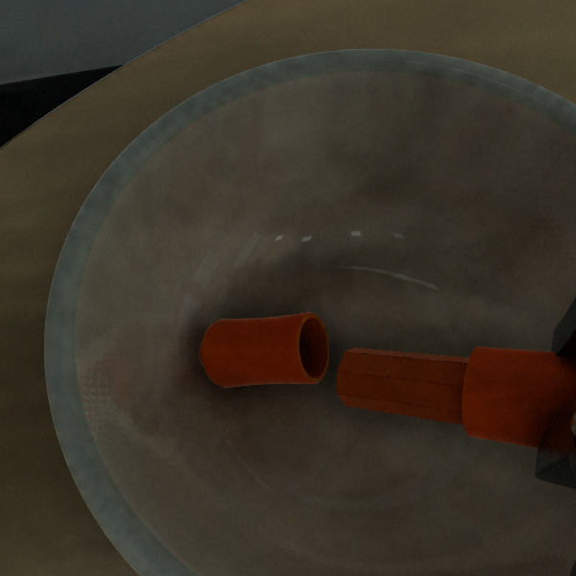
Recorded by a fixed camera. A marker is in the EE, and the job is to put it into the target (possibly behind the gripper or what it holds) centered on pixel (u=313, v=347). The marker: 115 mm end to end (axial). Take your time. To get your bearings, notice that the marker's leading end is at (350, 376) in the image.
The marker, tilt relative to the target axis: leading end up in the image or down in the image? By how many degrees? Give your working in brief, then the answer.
Leading end at (350, 376)
30 mm back along its center line: (491, 393)
If it were straight, that would be at (493, 372)
The difference has a component of 20.6 px down in the image
At about 5.16 px/mm, that's 20.6 / 5.16 = 4.0 mm
Its tail end leans asin(4.0 / 30) = 8° that way, so its leading end points up in the image
Final answer: 8 degrees up
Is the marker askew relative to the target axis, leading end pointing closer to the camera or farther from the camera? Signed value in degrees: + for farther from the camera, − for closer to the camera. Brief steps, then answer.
If it were straight, the marker would be seen about 66° from end-on
It's seen about 64° from end-on
Its tail end leans 66 - 64 = 2° closer to the camera, so its leading end points farther from the camera
Final answer: 2
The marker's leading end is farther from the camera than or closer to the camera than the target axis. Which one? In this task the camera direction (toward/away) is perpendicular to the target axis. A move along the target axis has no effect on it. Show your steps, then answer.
Leading end at (350, 376), target at (313, 347)
Gap along the axis ≈ 10.5 mm
Pushed straight in, it lands at (309, 377)
Its miss has a component of 6.5 px closer to the camera
Scale that way ≈ 1.92 px/mm
Offset = 6.5 / 1.92 = 3.4 mm
Final answer: Closer
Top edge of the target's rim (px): (312, 317)
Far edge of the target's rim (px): (327, 347)
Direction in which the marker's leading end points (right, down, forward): [-0.78, -0.05, 0.63]
